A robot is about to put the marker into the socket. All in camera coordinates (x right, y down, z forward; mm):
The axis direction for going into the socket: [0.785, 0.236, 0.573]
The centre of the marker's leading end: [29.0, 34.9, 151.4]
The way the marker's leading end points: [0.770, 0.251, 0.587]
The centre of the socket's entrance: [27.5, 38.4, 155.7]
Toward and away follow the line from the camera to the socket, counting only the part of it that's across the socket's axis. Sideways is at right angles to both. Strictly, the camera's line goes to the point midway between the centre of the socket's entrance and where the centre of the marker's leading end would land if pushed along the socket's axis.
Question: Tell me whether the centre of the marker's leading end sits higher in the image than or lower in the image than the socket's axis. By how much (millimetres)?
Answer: 2.8 mm higher

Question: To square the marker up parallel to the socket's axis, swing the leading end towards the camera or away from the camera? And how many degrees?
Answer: 1 degree towards

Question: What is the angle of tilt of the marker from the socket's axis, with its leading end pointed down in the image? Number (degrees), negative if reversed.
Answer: 1

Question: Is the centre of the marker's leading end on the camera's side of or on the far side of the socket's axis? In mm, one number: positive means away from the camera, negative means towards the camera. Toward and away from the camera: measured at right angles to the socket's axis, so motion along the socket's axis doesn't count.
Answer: -4.6
